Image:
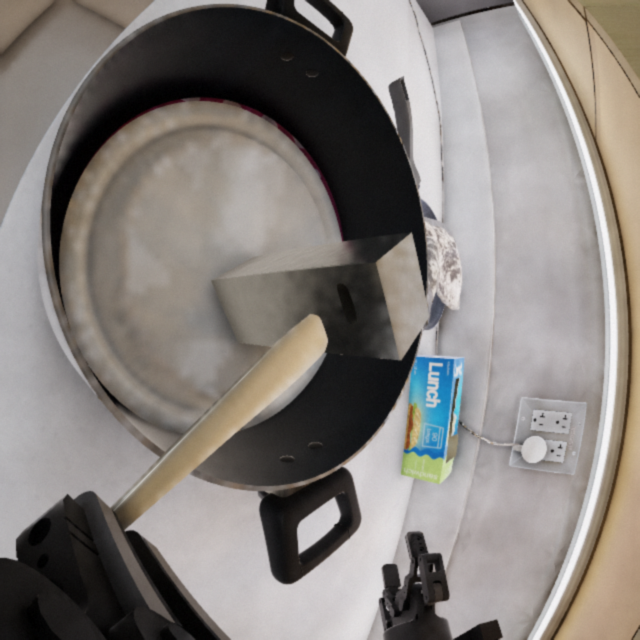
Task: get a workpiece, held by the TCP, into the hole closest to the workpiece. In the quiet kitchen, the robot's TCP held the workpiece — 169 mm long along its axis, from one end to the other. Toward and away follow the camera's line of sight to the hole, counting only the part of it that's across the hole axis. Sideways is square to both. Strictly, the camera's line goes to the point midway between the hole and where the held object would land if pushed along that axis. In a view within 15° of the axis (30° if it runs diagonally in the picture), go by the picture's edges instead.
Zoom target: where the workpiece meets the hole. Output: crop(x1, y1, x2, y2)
crop(170, 190, 410, 430)
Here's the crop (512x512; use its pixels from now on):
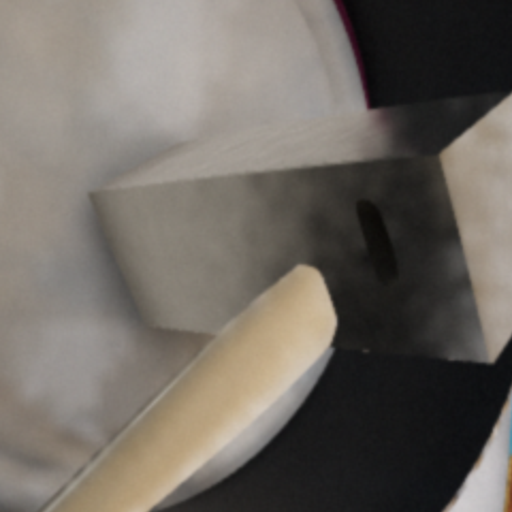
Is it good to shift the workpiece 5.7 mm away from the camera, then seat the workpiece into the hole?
Yes. It's already straight, so go ahead.
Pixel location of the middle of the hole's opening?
[378, 244]
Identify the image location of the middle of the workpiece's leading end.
[325, 297]
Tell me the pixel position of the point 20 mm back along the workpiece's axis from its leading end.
[244, 373]
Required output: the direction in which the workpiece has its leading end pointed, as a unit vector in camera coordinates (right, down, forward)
[0.55, -0.50, 0.66]
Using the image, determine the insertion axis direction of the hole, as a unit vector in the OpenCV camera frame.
[0.56, -0.49, 0.66]
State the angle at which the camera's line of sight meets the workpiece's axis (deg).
49°
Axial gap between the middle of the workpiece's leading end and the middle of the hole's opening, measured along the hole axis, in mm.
23.1 mm
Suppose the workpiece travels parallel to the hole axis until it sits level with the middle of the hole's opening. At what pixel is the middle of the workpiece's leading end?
[397, 230]
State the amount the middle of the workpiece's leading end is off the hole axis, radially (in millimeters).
5.7 mm
